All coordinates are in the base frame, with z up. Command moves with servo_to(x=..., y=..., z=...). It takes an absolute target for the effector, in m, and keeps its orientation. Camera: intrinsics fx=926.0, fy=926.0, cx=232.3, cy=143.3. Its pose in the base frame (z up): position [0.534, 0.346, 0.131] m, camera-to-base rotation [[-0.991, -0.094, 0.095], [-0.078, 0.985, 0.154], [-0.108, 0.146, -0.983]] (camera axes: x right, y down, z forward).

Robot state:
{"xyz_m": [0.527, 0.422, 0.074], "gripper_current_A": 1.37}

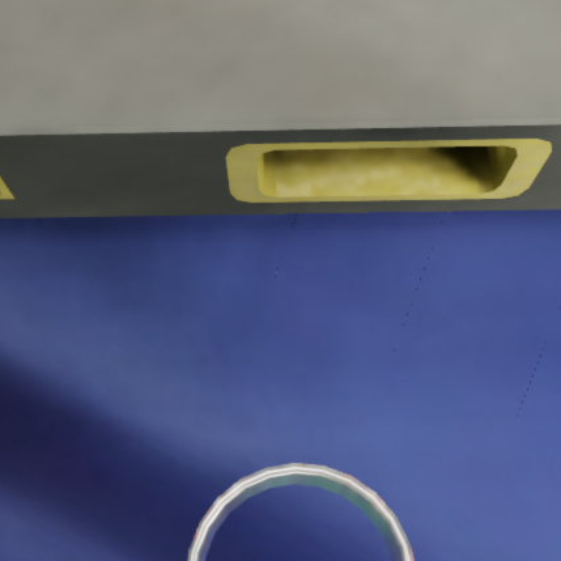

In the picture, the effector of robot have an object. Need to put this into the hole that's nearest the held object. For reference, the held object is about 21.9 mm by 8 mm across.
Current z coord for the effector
0.074 m
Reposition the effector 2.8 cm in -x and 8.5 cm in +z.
servo_to(x=0.499, y=0.422, z=0.159)
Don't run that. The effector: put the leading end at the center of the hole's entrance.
servo_to(x=0.521, y=0.398, z=0.054)
